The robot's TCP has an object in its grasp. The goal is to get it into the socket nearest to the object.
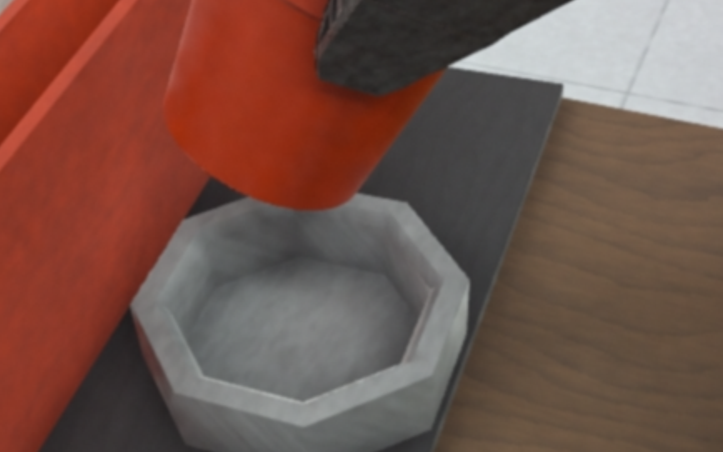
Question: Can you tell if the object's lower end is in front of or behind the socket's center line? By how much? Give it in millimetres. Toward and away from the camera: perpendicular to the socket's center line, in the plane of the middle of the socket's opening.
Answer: In front, 0.5 mm
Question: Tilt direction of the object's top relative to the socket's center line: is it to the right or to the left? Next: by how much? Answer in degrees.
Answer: Right, 28°
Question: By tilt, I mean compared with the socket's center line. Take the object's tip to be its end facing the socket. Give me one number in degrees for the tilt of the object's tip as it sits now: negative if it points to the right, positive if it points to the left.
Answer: +28°
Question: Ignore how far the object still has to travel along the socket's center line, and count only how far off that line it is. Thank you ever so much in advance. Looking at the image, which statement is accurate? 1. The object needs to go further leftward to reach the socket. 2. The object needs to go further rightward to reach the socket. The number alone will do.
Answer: 2
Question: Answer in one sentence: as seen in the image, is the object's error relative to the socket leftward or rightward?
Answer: Its error is leftward.
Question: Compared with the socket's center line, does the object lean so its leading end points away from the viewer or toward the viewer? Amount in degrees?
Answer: Toward, 5°
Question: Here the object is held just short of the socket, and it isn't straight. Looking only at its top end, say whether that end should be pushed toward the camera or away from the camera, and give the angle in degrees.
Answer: Toward the camera, 5°
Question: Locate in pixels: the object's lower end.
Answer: x=262, y=141
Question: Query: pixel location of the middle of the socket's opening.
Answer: x=297, y=291
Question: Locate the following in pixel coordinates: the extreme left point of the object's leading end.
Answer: x=161, y=108
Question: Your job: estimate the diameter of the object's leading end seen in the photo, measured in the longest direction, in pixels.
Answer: 215 px
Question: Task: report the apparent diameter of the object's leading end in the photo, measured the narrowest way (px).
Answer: 107 px
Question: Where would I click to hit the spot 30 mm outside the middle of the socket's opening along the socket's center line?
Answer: x=284, y=156
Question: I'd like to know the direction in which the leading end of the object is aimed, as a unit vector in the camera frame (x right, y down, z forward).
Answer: [-0.37, 0.70, 0.61]
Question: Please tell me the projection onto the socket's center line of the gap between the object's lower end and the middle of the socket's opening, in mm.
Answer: 33.7 mm
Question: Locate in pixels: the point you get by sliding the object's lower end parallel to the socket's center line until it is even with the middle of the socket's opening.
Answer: x=280, y=295
